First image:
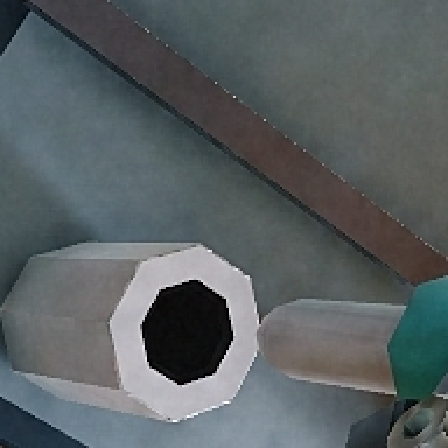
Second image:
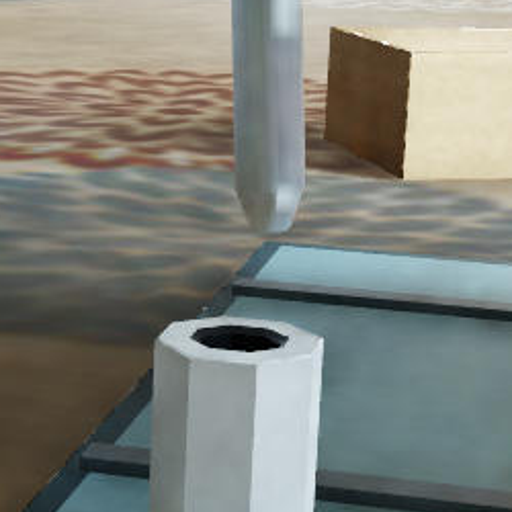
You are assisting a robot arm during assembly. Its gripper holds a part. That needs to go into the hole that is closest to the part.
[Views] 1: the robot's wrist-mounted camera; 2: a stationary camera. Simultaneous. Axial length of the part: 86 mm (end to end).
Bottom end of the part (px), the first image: (273, 335)
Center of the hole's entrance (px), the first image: (188, 332)
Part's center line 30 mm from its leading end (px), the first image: (403, 350)
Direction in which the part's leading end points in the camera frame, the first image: [-0.55, 0.07, 0.83]
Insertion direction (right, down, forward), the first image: [-0.61, 0.07, 0.79]
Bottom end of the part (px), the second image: (270, 229)
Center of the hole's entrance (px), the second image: (239, 338)
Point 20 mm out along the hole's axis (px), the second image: (246, 196)
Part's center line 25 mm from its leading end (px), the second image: (267, 47)
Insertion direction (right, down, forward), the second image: [-0.03, 0.98, 0.21]
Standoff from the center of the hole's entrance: 15.3 mm
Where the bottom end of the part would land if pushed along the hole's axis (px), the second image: (265, 336)
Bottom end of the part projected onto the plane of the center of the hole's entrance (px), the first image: (213, 329)
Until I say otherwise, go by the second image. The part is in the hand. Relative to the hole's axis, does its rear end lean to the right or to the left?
Left
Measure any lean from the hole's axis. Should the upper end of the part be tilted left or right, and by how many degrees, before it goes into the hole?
Right, 4 degrees
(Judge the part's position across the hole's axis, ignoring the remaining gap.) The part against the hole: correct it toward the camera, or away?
toward the camera
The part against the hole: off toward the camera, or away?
away
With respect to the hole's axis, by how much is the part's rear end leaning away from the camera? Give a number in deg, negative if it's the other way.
-1
